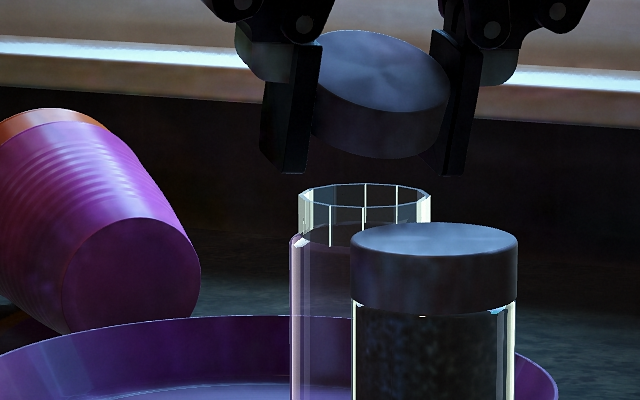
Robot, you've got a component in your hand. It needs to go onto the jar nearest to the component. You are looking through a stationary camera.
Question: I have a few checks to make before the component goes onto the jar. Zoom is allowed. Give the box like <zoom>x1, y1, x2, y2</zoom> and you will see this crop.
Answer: <zoom>210, 10, 430, 230</zoom>
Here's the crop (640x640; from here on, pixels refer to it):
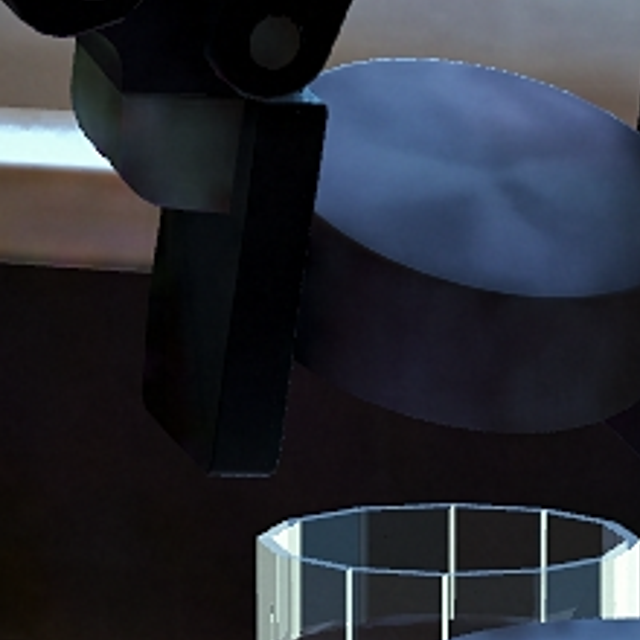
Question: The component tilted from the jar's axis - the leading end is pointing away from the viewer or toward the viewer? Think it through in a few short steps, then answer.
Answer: If it were straight, the component would be seen about 81° from end-on
It's seen about 59° from end-on
Its top leans 81 - 59 = 22° toward the viewer, so its leading end points away from the viewer
Answer: away
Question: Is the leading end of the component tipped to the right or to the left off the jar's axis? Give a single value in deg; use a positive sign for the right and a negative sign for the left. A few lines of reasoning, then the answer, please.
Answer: Leading end at (448, 305)
10 mm back along its center line: (472, 219)
If it were straight, that would be at (448, 202)
The difference has a component of 23.4 px to the right
At about 10.46 px/mm, that's 23.4 / 10.46 = 2.2 mm
Its top leans asin(2.2 / 10) = 13° that way, so its leading end points to the left
Answer: -13
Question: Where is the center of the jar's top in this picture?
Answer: (449, 538)
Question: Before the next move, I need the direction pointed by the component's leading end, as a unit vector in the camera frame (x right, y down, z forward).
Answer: [-0.21, 0.81, 0.55]
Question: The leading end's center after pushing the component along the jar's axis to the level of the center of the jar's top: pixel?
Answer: (448, 538)
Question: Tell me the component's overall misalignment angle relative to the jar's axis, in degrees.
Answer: 26 deg
